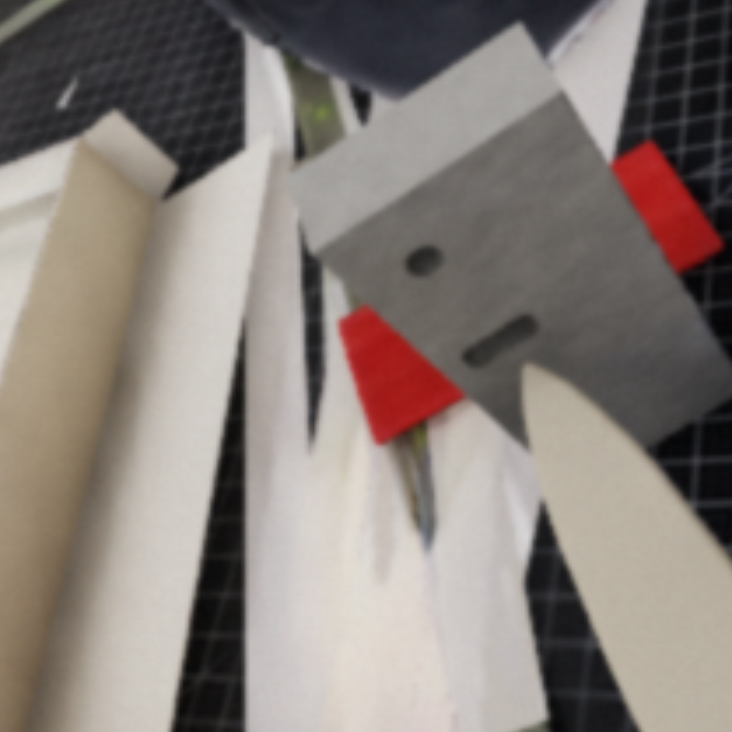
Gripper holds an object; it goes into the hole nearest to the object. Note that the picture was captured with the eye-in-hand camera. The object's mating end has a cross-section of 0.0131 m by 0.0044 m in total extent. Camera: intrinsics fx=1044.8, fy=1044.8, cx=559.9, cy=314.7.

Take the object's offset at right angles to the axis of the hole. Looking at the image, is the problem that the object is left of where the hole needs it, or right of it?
It's right of it.
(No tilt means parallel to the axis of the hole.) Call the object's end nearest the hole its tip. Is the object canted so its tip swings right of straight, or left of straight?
Left
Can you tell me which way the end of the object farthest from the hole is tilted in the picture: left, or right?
Right
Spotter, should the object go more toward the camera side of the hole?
Yes
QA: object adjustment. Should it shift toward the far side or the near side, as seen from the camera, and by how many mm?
Near side, 4.4 mm
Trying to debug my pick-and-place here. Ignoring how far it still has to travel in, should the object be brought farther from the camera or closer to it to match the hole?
Closer
